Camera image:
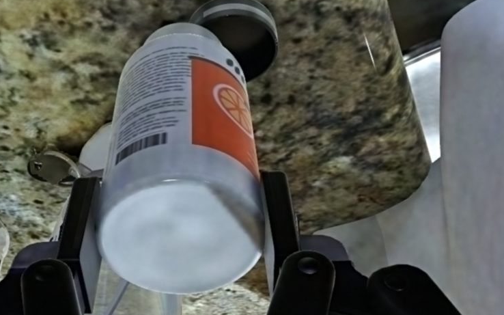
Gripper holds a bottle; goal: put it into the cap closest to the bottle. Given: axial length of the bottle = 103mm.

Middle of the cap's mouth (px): [231, 52]
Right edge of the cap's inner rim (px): [275, 51]
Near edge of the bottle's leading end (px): [180, 22]
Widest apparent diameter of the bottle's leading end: 86 px
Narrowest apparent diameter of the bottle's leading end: 75 px
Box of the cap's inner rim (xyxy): [188, 16, 275, 83]
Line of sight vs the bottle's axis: 30 degrees
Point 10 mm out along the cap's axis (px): [232, 68]
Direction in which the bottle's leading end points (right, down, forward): [0.03, -0.63, 0.78]
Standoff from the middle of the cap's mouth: 6.7 mm
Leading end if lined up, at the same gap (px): [232, 62]
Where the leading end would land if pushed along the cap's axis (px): [182, 51]
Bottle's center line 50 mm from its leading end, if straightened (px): [179, 152]
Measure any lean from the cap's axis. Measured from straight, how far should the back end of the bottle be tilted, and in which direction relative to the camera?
12°, away from the camera
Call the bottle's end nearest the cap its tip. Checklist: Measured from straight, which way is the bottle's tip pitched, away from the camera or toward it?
The tip is pitched 12° away from the camera.
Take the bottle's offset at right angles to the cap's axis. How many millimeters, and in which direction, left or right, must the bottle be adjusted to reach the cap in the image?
21.0 mm, right
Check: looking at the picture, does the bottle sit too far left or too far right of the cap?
Too far left
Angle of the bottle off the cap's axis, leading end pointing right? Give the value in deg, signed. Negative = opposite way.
-1
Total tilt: 12 degrees
